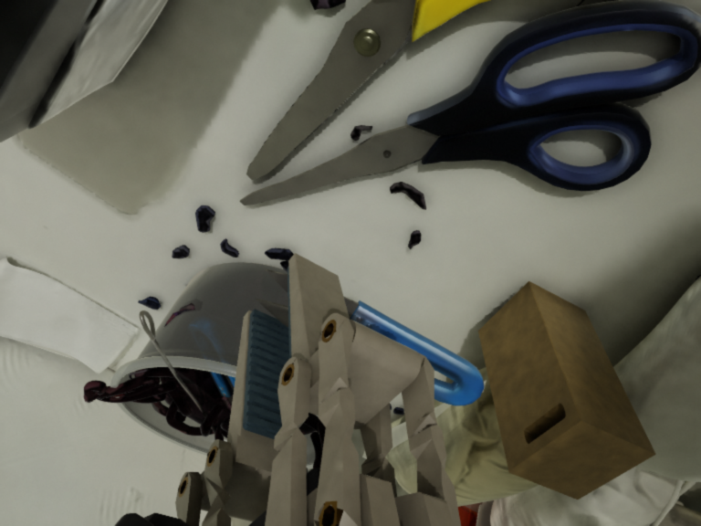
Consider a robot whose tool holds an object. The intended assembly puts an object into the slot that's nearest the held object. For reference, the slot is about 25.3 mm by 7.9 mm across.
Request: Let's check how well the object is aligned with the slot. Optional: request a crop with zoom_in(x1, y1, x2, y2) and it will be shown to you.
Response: zoom_in(420, 300, 600, 480)
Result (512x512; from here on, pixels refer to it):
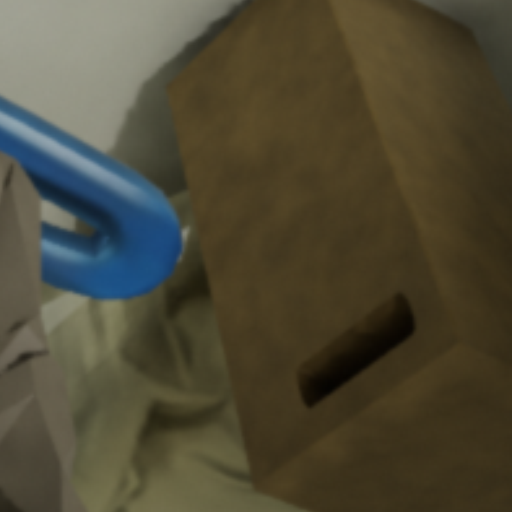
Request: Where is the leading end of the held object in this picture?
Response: x=168, y=268
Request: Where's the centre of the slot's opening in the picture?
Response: x=353, y=350
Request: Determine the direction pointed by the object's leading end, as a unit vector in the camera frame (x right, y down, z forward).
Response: [0.85, 0.47, 0.21]
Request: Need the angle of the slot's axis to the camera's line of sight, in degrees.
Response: 49°
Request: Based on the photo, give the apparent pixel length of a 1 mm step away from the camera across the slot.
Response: 4.6
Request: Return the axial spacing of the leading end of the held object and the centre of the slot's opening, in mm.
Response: 34.5 mm
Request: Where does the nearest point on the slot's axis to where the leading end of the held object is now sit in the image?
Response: x=178, y=274
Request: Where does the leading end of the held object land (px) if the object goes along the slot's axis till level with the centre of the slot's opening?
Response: x=341, y=343
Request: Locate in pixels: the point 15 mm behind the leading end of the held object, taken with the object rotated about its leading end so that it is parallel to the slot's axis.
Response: x=88, y=233
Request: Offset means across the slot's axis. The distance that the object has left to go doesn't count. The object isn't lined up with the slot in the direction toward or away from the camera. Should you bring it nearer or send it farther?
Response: Nearer
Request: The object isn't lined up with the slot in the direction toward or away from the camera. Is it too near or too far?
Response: Too far
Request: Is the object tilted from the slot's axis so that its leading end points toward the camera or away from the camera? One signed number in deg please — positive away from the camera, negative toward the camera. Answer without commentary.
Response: -2
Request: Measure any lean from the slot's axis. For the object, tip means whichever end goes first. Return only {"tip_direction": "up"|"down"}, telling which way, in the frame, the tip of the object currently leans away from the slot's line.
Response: {"tip_direction": "down"}
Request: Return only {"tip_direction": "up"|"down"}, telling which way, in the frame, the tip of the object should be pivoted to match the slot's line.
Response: {"tip_direction": "up"}
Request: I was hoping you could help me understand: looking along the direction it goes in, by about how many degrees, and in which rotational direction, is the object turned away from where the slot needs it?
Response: 11° counterclockwise
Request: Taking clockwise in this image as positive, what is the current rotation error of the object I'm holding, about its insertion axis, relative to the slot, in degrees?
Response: -11°
